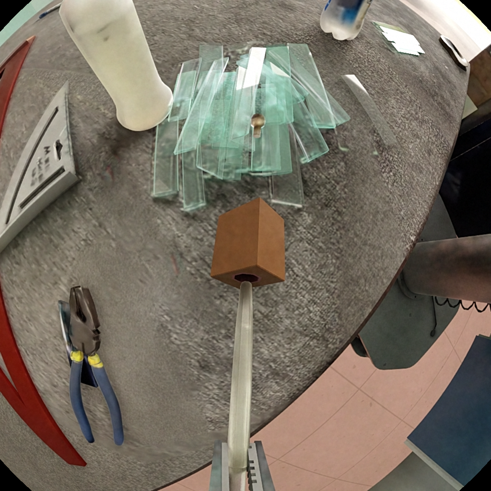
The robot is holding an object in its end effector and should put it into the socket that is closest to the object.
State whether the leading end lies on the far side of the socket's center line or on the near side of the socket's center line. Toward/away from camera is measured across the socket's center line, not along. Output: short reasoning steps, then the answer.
Leading end at (246,283), socket at (246,278)
Gap along the axis ≈ 1.7 mm
Pushed straight in, it lands at (246,280)
Its miss has a component of 2.6 px to the far side
Scale that way ≈ 0.53 px/mm
Offset = 2.6 / 0.53 = 4.9 mm
=> Far side
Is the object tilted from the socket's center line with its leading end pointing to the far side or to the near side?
Far side
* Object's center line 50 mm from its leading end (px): (242,362)
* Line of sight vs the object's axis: 61°
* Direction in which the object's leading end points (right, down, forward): [0.04, -0.78, 0.62]
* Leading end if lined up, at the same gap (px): (246,280)
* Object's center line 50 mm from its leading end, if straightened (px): (240,363)
